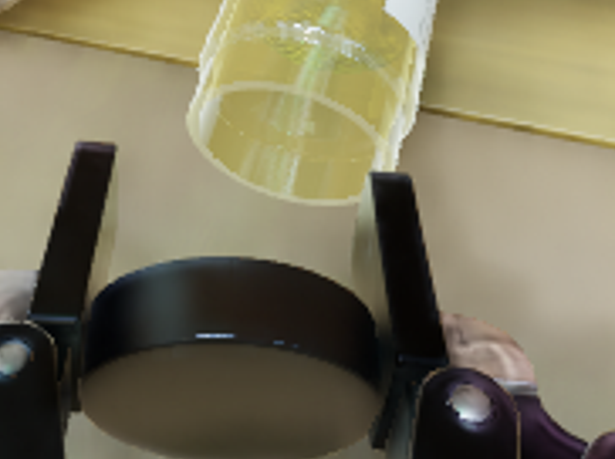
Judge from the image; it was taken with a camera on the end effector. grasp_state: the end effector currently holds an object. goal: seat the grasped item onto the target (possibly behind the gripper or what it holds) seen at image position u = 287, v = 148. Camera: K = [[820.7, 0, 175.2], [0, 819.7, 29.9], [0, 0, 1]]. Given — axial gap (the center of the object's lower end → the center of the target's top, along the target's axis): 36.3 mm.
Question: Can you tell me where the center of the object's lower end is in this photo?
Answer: (229, 331)

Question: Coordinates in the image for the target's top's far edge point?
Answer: (272, 196)

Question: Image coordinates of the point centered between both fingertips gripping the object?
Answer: (238, 193)

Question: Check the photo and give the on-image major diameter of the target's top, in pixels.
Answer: 214 px

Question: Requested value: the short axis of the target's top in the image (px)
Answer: 110 px

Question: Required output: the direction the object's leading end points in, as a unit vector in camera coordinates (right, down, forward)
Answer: [0.06, -0.69, 0.72]

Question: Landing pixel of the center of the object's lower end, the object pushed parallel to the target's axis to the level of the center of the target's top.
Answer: (285, 139)

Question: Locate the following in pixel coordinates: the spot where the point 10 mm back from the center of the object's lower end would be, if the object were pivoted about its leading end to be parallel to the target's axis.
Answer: (209, 397)

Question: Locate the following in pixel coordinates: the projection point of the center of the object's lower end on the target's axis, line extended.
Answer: (231, 339)

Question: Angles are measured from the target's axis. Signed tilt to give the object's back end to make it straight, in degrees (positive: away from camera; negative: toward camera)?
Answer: +8°

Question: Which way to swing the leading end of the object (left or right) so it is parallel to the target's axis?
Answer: right

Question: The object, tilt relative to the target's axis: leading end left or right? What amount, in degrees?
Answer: left, 15°

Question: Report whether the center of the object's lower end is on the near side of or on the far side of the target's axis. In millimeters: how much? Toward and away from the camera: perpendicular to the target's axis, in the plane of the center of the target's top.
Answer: near side, 2.7 mm

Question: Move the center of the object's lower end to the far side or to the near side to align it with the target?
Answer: far side
